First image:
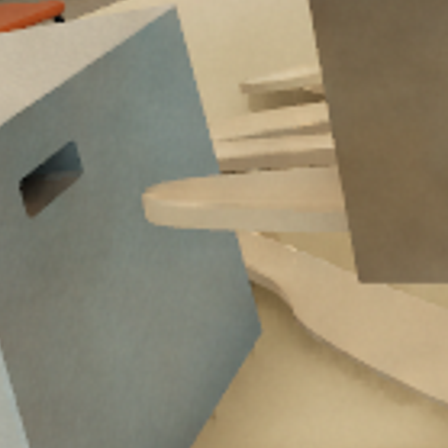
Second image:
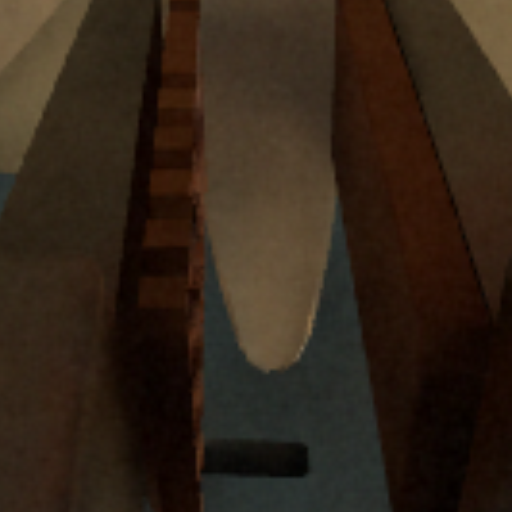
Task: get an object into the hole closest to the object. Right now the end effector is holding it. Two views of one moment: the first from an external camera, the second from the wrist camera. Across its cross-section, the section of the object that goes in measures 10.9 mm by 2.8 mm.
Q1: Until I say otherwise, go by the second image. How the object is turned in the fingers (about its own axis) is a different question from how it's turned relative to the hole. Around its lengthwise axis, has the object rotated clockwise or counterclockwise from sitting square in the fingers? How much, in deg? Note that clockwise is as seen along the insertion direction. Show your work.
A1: Across its leading end, its midline runs from (249, 364) to (297, 361)
Square in the fingers, that would run from (249, 364) to (297, 361)
So it's rolled about 0°
Answer: 0°
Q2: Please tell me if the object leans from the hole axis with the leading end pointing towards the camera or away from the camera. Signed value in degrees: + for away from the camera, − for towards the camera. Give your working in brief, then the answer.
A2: If it were straight, the object would be seen about 40° from end-on
It's seen about 44° from end-on
Its back end leans 44 - 40 = 4° away from the camera, so its leading end points towards the camera
Answer: -4
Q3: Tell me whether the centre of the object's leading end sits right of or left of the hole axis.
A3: right
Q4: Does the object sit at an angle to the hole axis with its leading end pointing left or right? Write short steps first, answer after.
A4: Leading end at (273, 363)
30 mm back along its center line: (265, 79)
If it were straight, that would be at (314, 101)
The difference has a component of 52.1 px left
At about 13.53 px/mm, that's 52.1 / 13.53 = 3.9 mm
Its back end leans asin(3.9 / 30) = 7° that way, so its leading end points right
Answer: right
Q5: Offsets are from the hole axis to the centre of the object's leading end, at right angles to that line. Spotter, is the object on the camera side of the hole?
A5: No
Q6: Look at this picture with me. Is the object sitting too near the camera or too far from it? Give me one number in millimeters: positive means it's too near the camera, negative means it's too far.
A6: -3.3 mm
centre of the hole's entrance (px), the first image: (52, 178)
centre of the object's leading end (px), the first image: (145, 203)
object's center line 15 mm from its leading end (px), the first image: (288, 199)
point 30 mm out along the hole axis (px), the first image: (313, 152)
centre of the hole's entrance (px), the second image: (245, 457)
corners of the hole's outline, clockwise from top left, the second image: (181, 436), (307, 441), (310, 477), (179, 473)
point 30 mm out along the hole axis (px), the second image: (276, 242)
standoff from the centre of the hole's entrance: 11.4 mm
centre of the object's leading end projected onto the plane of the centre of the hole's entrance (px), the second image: (261, 433)
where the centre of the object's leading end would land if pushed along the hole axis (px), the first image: (52, 211)
